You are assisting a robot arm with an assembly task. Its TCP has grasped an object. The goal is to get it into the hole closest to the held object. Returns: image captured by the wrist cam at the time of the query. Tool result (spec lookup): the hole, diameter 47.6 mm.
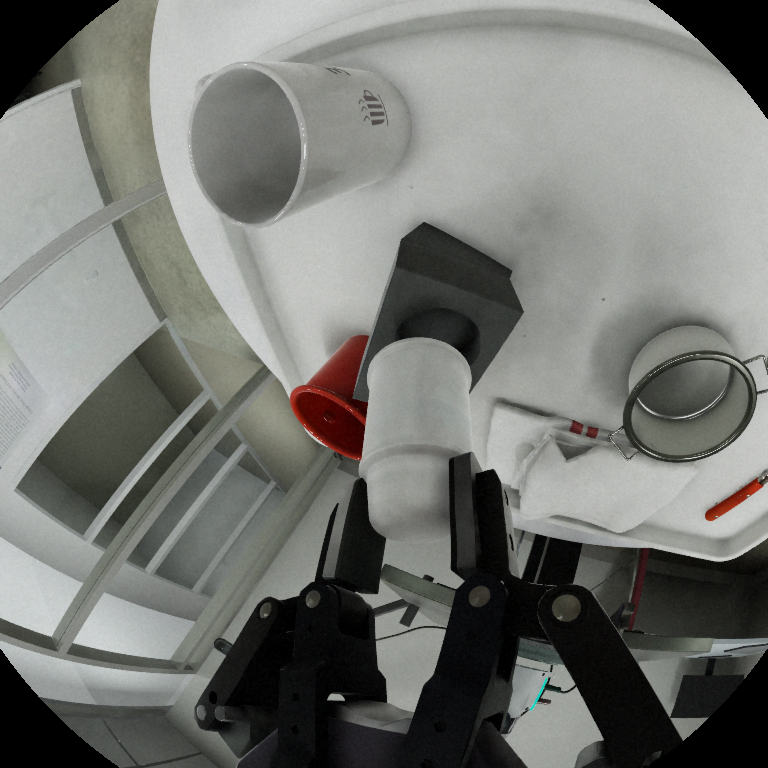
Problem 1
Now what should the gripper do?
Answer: Tilt the object's rear end 3° away from the viewer, pivoting on its leading end. Shift the object 8.8 mm to the right and 8.7 mm away from the viewer. Then push it straight in.

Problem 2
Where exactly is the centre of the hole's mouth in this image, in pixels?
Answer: (437, 345)

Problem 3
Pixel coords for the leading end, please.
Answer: (419, 379)

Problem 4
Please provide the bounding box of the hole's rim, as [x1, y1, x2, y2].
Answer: [393, 307, 481, 376]

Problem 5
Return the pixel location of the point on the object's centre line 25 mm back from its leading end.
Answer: (418, 423)

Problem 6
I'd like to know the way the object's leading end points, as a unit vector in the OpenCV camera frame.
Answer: [0.09, -0.68, 0.73]

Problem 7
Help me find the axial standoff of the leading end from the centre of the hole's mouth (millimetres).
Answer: 35.7

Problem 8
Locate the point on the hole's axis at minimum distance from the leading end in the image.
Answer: (438, 393)

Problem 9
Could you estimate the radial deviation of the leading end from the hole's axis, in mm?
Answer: 12.4
